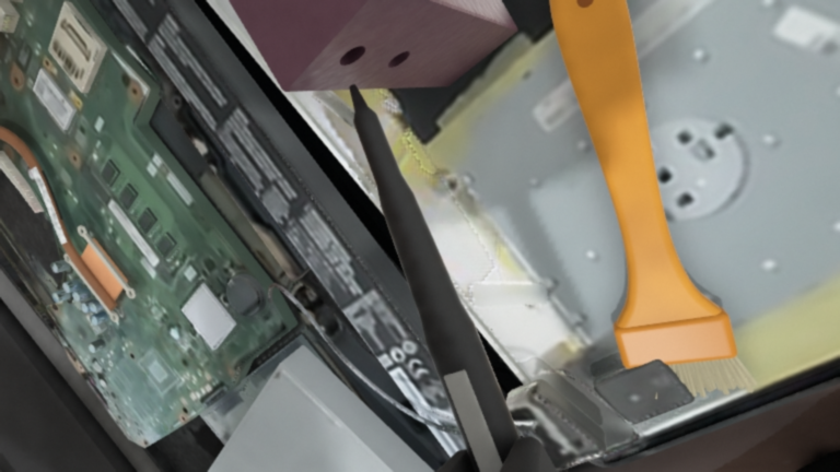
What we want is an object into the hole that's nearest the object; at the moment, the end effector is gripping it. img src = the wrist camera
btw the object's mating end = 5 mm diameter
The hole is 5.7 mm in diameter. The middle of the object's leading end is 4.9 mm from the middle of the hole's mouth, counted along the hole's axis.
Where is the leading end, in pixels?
(352, 86)

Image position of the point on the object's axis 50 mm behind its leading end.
(449, 332)

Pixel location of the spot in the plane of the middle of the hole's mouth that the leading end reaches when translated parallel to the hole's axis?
(339, 64)

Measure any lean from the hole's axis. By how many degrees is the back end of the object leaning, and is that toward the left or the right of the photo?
8.6°, toward the left.

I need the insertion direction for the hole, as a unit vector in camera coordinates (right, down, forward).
[-0.51, -0.86, -0.03]

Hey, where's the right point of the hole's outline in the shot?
(365, 47)

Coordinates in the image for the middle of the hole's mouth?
(352, 56)

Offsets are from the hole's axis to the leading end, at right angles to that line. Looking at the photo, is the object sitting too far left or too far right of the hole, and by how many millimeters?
Too far left, 3 mm

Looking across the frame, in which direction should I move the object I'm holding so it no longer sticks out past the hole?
To the right.

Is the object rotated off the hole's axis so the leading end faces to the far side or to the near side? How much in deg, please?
Far side, 9.4°

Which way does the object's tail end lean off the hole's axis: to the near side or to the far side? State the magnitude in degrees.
Near side, 9.4°

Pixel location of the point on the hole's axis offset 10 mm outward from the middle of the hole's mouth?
(379, 101)
